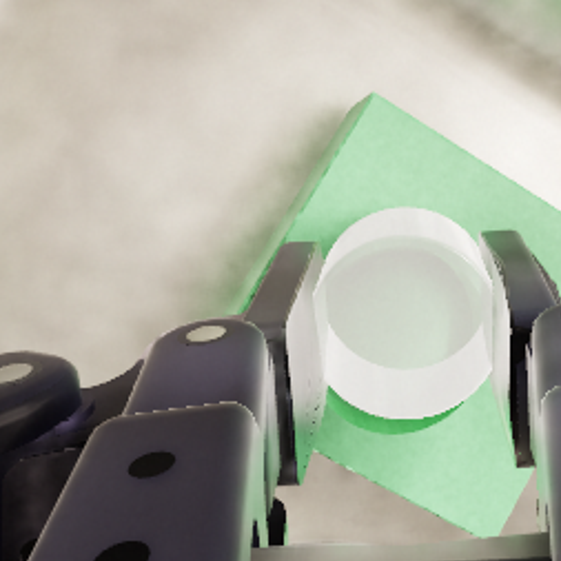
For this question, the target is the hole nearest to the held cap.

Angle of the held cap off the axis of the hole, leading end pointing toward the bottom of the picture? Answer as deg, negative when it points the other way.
-11
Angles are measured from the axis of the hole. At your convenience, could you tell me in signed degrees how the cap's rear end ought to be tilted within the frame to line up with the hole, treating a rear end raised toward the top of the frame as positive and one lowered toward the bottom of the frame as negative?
+11°
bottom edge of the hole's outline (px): (400,434)
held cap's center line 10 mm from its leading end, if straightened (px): (417,299)
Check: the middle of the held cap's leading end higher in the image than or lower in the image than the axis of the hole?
higher
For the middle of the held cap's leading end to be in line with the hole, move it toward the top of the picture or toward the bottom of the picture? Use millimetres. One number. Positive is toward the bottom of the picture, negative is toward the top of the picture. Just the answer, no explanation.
10
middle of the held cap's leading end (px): (405,290)
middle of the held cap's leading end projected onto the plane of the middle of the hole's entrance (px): (400,285)
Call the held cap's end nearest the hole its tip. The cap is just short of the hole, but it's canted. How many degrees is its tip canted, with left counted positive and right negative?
-11°
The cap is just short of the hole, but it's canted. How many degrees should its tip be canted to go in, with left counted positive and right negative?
+11°
